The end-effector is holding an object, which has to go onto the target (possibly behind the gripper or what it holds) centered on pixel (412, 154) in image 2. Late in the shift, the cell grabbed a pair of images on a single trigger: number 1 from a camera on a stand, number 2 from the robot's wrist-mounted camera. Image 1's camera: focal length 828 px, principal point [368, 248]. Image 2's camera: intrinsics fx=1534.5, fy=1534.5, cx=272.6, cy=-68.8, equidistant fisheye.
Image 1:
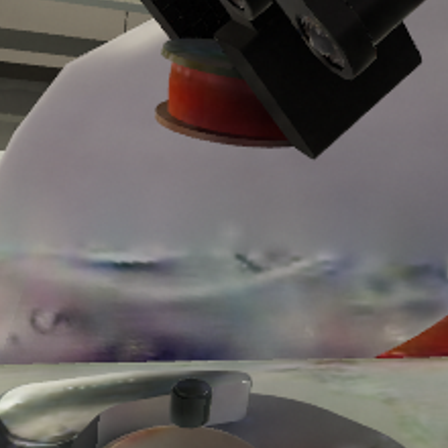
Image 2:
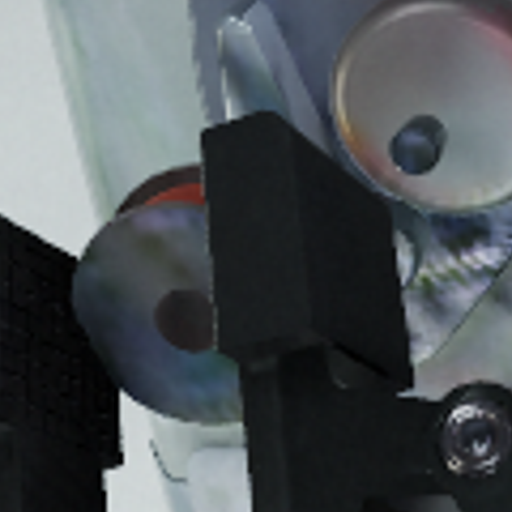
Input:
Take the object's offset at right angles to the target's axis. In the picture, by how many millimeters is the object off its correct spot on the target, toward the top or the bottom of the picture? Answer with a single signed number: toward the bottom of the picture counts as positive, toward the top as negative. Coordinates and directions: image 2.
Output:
-2.2 mm

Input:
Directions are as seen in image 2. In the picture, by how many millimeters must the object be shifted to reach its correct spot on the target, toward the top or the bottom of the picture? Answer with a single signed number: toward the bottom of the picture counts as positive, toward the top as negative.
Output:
+2.2 mm

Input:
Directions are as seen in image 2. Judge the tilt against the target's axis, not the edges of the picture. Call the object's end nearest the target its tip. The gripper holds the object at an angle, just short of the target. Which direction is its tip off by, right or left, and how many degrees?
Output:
Left, 4 degrees

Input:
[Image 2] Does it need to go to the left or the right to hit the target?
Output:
right

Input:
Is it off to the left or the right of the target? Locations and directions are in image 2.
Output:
left
